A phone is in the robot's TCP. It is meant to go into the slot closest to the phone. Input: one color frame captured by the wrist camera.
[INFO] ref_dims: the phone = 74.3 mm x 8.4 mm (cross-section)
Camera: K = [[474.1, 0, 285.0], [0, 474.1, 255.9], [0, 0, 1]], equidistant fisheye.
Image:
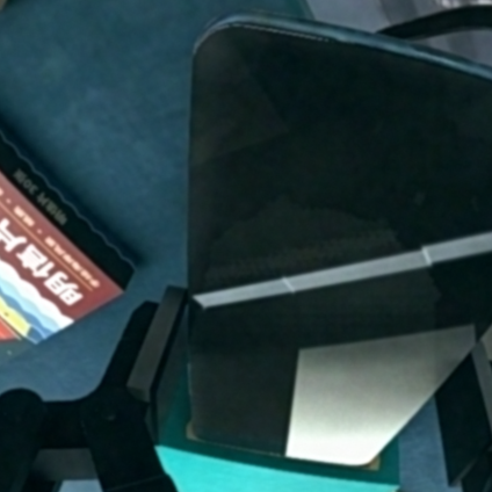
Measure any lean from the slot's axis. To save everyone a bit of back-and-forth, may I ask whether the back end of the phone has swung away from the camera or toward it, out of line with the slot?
Toward

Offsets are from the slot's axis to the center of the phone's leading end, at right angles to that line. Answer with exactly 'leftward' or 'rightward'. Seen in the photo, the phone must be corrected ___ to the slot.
rightward

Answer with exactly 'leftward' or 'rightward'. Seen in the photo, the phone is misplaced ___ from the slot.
leftward

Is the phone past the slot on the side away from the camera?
No

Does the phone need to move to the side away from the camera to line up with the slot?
Yes
